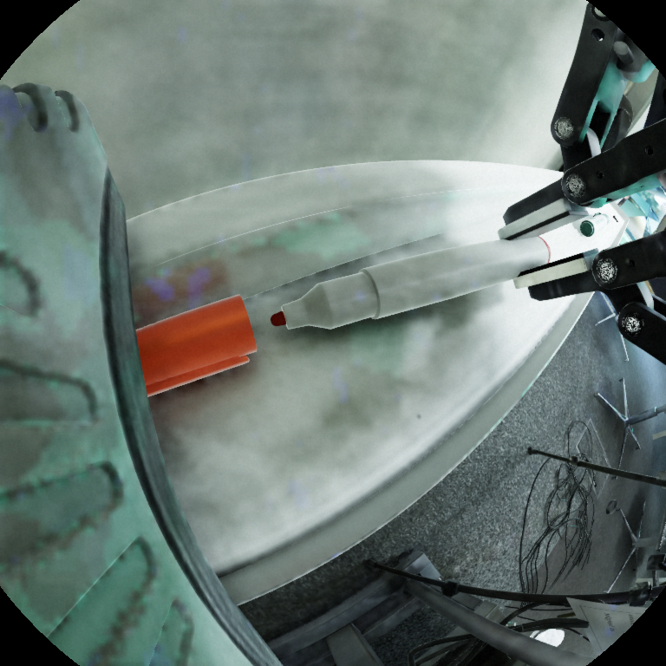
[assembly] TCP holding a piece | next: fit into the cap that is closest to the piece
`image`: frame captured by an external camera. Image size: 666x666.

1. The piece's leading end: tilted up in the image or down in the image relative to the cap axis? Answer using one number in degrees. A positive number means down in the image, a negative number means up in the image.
-1
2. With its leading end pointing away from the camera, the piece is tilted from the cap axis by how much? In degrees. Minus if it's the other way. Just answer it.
8
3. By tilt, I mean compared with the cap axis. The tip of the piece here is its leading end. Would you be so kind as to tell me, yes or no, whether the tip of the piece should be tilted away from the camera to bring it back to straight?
No
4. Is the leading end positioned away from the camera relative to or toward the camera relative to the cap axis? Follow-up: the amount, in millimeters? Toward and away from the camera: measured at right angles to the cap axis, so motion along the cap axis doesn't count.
Unclear from this view: probably between 1.0 mm away and 15.0 mm away. I'd look again from closer, or from another side.
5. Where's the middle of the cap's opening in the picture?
(247, 322)
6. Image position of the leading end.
(270, 321)
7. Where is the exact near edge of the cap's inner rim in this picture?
(249, 321)
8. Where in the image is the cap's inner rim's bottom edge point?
(255, 348)
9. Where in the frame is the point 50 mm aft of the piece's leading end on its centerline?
(421, 280)
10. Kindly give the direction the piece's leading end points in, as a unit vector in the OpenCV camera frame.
[-0.93, 0.28, -0.22]
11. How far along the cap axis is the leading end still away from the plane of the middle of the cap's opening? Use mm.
6.8 mm
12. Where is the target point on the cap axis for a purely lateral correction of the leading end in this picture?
(271, 315)
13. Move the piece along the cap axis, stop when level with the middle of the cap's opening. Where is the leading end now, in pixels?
(248, 328)
